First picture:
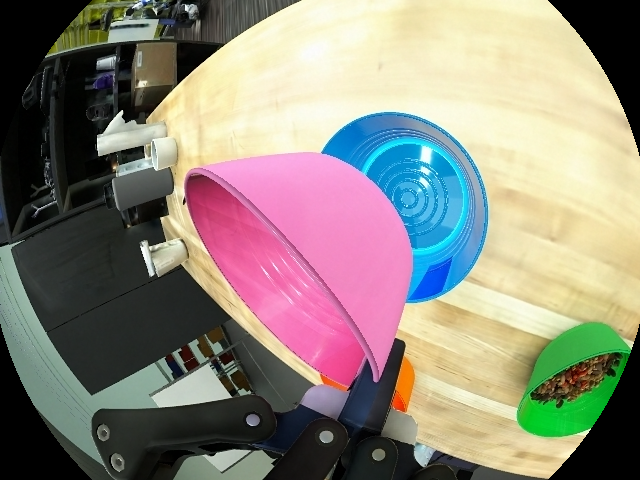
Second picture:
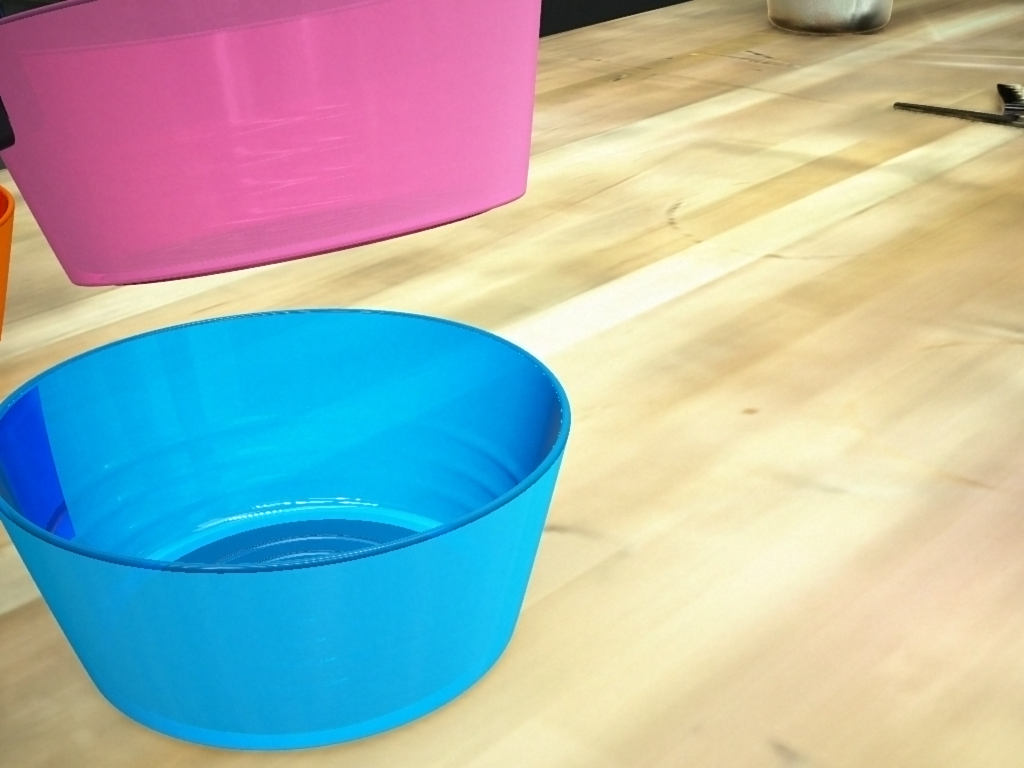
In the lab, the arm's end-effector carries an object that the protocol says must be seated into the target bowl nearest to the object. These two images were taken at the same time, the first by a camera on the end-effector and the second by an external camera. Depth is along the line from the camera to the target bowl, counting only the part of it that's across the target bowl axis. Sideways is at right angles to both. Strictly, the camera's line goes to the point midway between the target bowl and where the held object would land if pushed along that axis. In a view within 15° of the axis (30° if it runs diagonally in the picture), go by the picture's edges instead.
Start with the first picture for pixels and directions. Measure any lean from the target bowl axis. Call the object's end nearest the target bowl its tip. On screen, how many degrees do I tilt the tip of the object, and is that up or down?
10°, down

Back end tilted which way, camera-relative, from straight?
Away from the camera.

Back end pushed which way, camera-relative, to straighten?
Toward the camera.

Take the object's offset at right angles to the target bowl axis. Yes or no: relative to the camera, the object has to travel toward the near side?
Yes

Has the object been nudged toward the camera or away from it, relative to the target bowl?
Away from it
